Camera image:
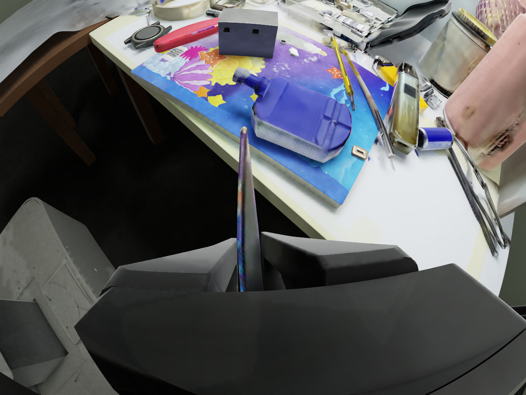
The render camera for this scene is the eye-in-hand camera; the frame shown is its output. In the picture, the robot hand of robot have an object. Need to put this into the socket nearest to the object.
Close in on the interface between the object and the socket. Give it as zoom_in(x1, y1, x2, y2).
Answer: zoom_in(170, 0, 390, 220)
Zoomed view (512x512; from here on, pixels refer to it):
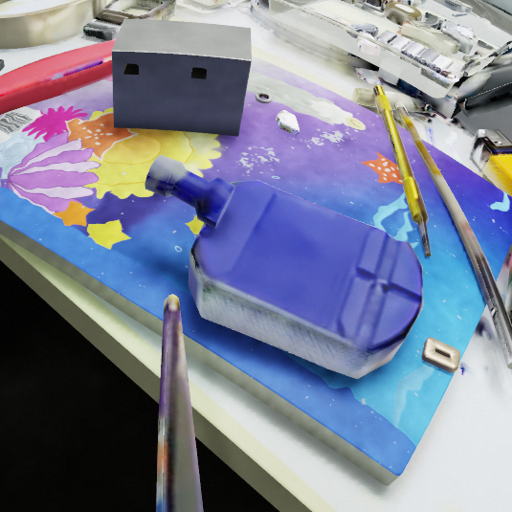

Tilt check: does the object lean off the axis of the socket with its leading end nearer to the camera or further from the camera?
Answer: nearer

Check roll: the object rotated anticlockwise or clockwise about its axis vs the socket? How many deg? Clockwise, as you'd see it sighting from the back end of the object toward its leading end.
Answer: clockwise, 19 deg

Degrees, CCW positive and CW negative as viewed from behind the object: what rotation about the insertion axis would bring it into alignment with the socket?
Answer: 19°

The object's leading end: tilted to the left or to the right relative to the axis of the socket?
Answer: left

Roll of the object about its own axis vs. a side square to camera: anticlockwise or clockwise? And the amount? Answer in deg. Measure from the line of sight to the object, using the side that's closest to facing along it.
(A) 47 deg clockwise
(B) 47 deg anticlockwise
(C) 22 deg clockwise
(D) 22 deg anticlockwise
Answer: C

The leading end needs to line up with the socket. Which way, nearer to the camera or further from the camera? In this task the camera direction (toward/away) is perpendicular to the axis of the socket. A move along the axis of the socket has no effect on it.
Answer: further

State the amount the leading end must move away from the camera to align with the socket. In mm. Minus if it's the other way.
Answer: 7

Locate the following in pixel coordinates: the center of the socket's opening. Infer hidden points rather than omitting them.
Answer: (199, 73)

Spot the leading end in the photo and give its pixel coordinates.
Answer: (171, 296)

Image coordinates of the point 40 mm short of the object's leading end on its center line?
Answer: (181, 477)

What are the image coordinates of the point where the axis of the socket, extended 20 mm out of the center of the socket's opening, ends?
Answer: (195, 100)

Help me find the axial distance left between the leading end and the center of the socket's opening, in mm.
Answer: 111 mm

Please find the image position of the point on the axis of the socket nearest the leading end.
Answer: (173, 314)

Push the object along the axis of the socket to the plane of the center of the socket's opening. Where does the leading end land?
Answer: (199, 57)
